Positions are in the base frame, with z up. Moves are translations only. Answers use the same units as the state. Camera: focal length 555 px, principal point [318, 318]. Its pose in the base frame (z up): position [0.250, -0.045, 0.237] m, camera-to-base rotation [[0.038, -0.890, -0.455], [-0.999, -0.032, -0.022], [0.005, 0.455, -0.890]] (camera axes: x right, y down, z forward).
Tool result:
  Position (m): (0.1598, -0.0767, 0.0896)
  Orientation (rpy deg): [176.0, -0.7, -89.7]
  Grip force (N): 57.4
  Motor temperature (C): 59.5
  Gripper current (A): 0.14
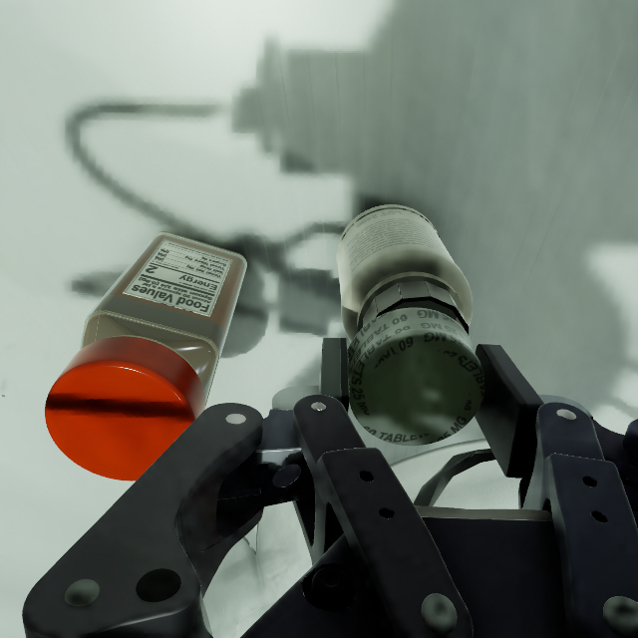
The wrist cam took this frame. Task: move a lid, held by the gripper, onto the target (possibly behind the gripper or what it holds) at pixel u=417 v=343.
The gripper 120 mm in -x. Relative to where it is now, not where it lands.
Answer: (-0.1200, 0.0000, 0.0000)
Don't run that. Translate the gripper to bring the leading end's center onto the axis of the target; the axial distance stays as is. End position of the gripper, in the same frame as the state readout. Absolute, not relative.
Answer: (0.1617, -0.0806, 0.0896)
